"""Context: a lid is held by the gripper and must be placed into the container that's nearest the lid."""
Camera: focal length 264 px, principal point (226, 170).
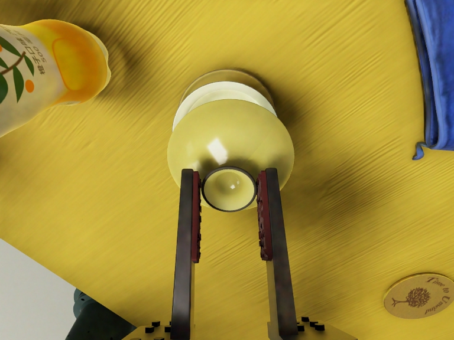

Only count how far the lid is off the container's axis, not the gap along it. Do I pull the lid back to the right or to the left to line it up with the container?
left

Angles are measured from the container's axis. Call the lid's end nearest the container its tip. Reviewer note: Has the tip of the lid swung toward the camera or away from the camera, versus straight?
The tip has swung 3° toward the camera.

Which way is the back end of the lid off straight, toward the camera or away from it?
Away from the camera, by 3°.

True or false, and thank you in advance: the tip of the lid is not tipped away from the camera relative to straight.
True

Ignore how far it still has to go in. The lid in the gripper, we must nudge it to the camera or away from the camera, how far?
Away from the camera, 10 mm.

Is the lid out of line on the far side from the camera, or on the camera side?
On the camera side, 10 mm.
